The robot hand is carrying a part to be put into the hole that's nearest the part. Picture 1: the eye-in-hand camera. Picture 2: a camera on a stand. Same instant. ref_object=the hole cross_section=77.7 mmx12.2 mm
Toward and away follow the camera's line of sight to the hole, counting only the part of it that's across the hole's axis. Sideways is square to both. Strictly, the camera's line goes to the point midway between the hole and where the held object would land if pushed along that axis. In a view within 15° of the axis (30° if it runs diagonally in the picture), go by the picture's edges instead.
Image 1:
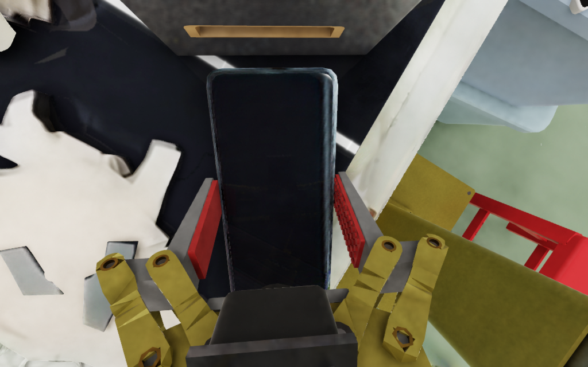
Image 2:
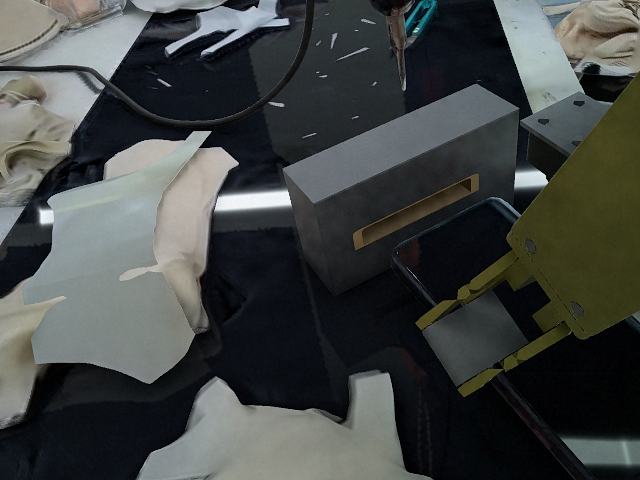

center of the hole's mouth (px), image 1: (266, 31)
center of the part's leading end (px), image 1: (272, 69)
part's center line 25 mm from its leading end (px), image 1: (274, 113)
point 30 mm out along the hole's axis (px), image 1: (269, 86)
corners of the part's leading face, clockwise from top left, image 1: (210, 67), (331, 65), (328, 70), (215, 71)
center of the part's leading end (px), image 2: (441, 226)
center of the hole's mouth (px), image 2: (418, 210)
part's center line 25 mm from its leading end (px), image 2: (468, 253)
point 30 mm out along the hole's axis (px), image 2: (448, 237)
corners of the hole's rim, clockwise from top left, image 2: (361, 230), (471, 176), (471, 192), (363, 245)
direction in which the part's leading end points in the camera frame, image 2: [-0.47, -0.61, 0.64]
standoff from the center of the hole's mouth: 20 mm
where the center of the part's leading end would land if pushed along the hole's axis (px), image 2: (421, 208)
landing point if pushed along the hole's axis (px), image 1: (270, 31)

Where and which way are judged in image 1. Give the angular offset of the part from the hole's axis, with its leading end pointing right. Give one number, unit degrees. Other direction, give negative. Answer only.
0

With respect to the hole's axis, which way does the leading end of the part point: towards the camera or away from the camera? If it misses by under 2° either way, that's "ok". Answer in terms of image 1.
towards

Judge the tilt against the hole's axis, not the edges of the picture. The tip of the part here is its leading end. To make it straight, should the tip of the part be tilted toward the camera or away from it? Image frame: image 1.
The tip should be tilted 5° away from the camera.

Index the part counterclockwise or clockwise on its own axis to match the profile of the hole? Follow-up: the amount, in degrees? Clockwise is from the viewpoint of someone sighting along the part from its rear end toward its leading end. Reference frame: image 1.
2° clockwise

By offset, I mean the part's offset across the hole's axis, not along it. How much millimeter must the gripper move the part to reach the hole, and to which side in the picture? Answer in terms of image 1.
2 mm to the left

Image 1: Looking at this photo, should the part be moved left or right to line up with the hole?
It should be moved left.
